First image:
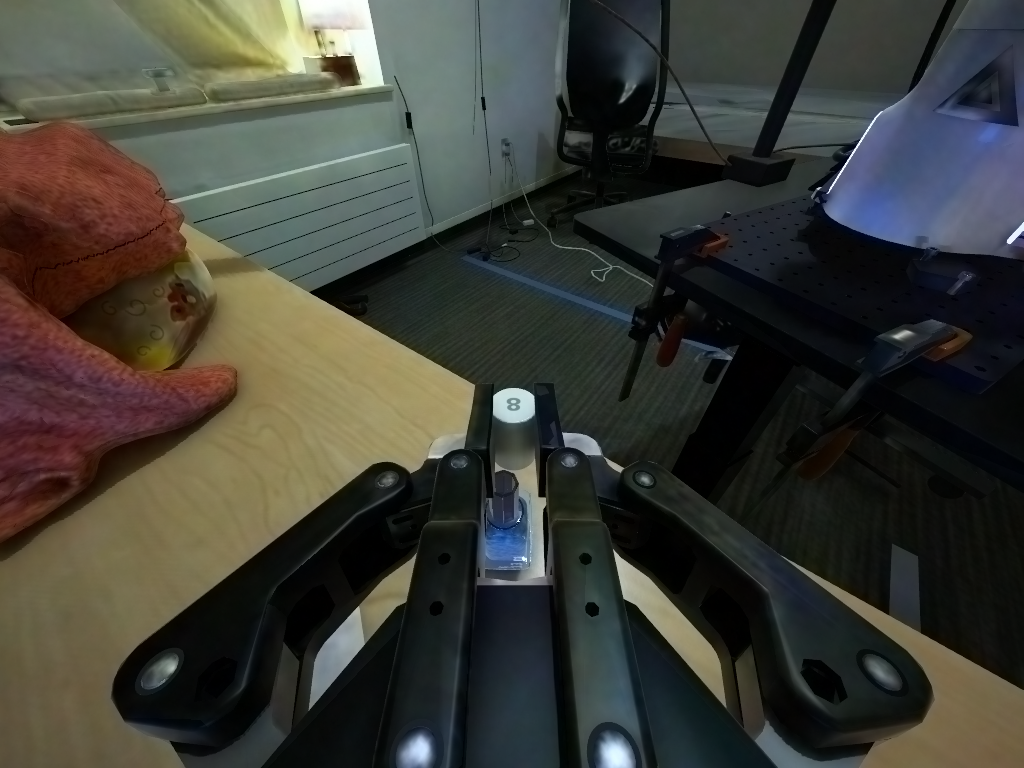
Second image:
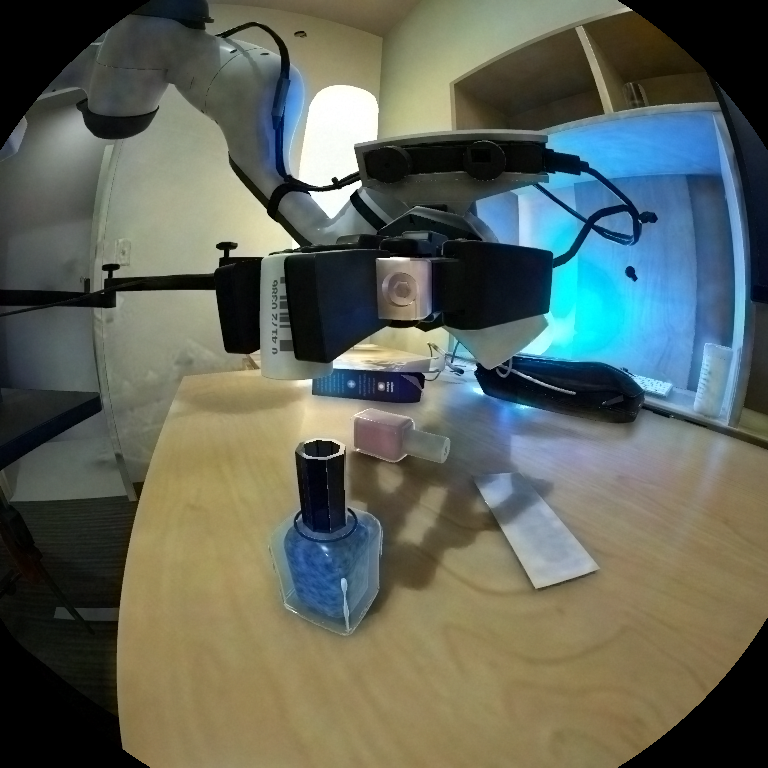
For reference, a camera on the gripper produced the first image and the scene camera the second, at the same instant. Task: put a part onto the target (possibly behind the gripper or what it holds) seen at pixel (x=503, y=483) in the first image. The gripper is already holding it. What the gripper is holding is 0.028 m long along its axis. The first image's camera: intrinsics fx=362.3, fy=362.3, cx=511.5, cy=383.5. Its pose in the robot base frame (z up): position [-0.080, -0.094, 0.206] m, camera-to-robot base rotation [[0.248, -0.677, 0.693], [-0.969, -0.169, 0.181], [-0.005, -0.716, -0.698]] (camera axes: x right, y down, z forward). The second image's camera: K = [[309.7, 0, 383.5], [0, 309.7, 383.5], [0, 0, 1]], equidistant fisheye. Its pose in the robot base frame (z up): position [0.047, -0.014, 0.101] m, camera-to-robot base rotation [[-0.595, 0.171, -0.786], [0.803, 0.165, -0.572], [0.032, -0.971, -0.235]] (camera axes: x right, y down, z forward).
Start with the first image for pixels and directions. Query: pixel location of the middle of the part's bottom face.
(513, 451)
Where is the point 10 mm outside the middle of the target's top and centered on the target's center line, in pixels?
(502, 470)
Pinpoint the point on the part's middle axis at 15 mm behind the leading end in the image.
(513, 427)
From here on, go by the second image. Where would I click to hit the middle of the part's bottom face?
(297, 372)
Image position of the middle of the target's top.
(320, 448)
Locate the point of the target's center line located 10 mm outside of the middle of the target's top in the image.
(319, 412)
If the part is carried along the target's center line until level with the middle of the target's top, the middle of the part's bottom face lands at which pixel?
(300, 447)
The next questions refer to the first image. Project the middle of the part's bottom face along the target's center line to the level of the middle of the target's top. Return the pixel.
(514, 478)
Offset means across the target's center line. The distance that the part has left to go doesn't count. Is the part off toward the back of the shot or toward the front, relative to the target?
Toward the back
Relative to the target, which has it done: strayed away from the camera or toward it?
away
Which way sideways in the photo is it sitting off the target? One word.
right
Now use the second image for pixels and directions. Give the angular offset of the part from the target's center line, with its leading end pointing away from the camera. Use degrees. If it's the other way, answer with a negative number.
1
